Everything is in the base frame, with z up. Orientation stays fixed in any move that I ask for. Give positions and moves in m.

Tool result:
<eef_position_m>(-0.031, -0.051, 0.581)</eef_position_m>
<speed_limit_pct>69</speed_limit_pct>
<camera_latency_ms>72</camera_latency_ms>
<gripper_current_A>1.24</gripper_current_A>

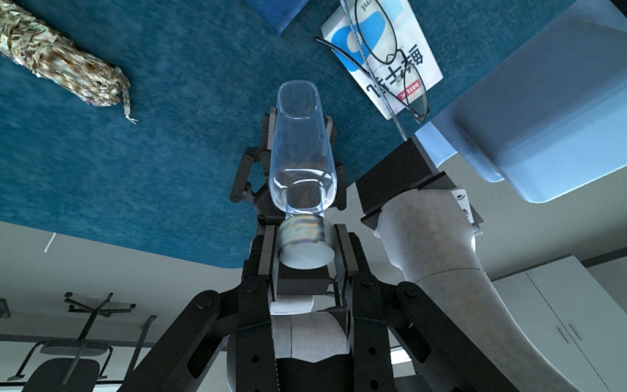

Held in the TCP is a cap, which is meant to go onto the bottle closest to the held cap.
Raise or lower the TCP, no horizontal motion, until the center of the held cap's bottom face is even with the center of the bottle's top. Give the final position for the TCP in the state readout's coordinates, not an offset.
(-0.031, -0.051, 0.573)
